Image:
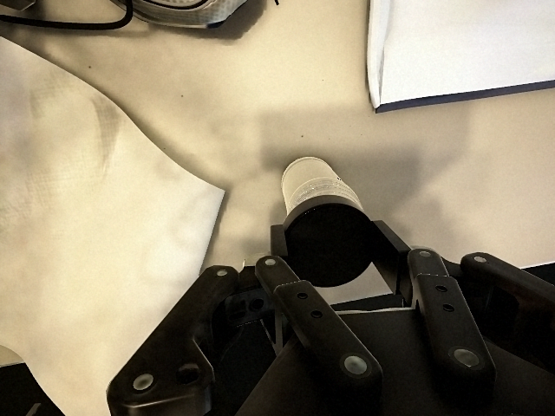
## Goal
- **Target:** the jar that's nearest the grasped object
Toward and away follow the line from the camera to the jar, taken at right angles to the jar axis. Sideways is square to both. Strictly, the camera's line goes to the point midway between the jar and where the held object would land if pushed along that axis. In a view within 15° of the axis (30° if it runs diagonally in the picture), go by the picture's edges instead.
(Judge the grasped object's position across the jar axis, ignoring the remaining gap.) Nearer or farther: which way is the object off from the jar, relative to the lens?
Nearer
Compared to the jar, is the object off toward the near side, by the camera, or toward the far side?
Toward the near side, 2.8 mm.
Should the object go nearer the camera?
No
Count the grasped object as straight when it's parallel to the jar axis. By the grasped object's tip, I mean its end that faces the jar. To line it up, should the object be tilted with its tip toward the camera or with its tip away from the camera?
Tilt it 3° with its tip away from the camera.
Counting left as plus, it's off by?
5.1 mm
